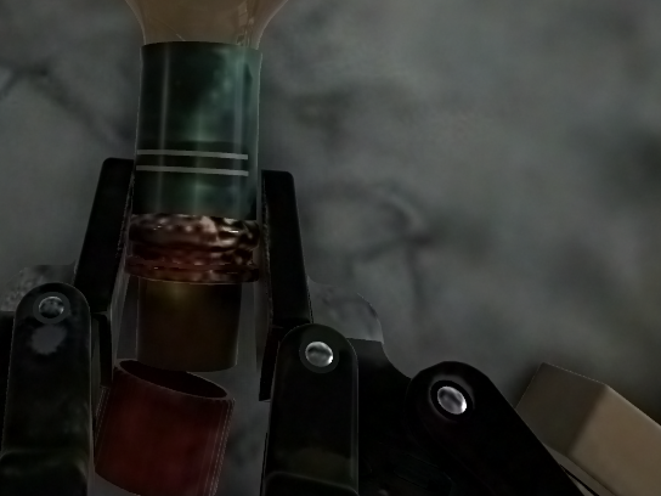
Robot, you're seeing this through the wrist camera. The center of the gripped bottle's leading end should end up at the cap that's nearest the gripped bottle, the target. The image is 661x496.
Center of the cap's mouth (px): (172, 378)
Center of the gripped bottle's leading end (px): (186, 361)
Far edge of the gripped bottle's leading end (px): (187, 350)
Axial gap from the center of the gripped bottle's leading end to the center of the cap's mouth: 2.7 mm
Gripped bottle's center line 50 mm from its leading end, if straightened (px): (247, 102)
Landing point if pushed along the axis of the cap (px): (182, 376)
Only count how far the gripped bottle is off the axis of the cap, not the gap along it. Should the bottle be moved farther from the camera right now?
No
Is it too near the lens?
No
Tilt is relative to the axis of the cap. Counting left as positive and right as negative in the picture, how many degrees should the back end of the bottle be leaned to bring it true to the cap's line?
-12°
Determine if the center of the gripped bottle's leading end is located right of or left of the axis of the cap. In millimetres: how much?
Right, 1.6 mm
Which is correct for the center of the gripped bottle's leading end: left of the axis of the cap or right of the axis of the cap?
Right
